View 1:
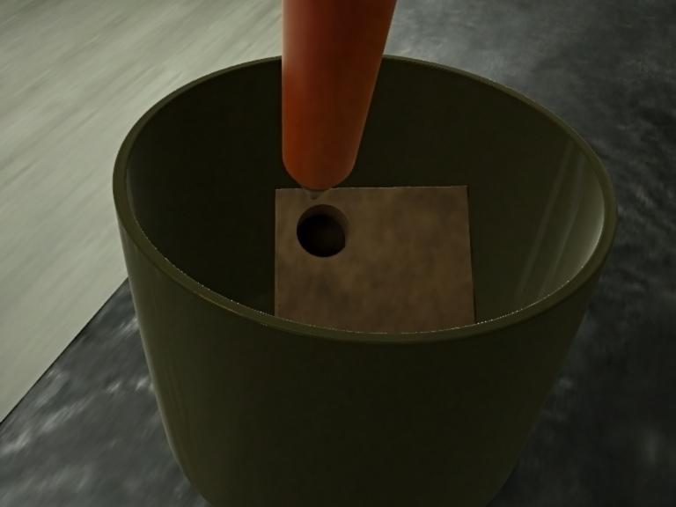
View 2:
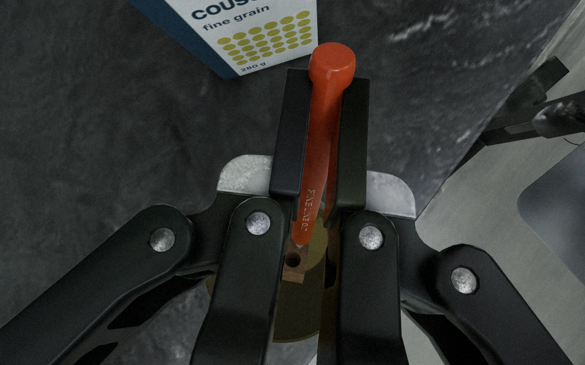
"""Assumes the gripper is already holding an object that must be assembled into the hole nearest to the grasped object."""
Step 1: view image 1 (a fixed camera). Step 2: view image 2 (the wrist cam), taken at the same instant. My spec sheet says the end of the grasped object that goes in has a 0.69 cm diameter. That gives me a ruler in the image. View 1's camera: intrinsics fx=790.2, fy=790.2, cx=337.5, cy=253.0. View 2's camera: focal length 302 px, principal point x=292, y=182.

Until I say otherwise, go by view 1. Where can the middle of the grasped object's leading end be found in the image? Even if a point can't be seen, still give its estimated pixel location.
x=313, y=196
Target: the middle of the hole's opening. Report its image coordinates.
x=323, y=230
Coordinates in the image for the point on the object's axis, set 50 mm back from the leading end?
x=328, y=80
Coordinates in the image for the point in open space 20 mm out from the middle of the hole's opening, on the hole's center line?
x=329, y=213
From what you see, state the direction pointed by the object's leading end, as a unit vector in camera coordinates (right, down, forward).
[-0.07, 0.23, 0.97]
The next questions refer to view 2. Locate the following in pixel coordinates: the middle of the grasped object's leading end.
x=299, y=248
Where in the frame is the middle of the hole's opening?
x=292, y=259
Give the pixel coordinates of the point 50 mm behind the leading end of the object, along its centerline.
x=304, y=217
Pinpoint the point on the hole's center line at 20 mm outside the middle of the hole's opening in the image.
x=293, y=248
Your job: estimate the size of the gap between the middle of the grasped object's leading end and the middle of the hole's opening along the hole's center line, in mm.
27.1 mm
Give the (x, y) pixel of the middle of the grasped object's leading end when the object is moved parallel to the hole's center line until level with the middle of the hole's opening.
x=296, y=262
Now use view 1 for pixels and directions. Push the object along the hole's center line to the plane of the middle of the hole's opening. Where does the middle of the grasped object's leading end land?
x=307, y=222
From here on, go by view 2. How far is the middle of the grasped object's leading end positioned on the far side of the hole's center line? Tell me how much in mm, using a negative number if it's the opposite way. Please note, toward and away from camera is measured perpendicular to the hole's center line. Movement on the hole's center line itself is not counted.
-2.2
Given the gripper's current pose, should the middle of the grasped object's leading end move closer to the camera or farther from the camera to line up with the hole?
farther
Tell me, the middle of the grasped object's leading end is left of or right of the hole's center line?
right
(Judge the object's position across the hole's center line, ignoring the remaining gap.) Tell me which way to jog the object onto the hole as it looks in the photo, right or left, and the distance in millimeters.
Left, 3.4 millimeters
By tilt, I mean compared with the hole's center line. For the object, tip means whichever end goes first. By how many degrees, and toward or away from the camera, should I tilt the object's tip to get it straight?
5.0 degrees, toward the camera.
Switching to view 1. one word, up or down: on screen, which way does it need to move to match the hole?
down
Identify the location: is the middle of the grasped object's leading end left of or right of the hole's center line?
left
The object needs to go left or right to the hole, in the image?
Right
